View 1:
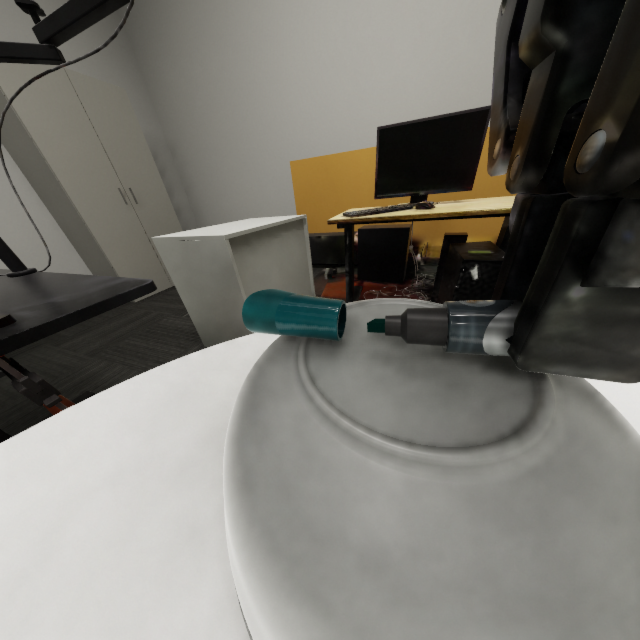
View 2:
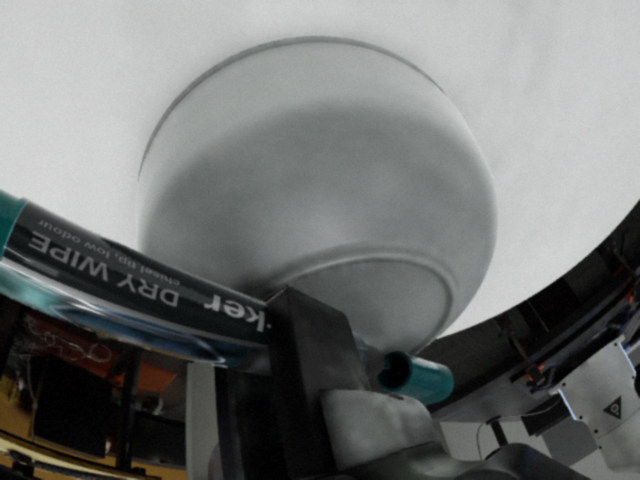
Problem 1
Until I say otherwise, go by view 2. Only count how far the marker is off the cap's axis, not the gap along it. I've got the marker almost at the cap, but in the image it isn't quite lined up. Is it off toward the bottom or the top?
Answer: top
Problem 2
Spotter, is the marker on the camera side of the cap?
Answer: Yes
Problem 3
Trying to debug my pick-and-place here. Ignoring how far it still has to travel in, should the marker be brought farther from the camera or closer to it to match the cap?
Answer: Farther
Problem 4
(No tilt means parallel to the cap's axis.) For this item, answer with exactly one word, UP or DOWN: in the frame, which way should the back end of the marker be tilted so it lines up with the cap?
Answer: UP
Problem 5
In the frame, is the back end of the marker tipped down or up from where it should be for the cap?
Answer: down
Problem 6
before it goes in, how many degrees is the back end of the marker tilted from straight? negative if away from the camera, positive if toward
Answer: +5°
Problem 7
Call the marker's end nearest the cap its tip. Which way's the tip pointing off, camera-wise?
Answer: Away from the camera.
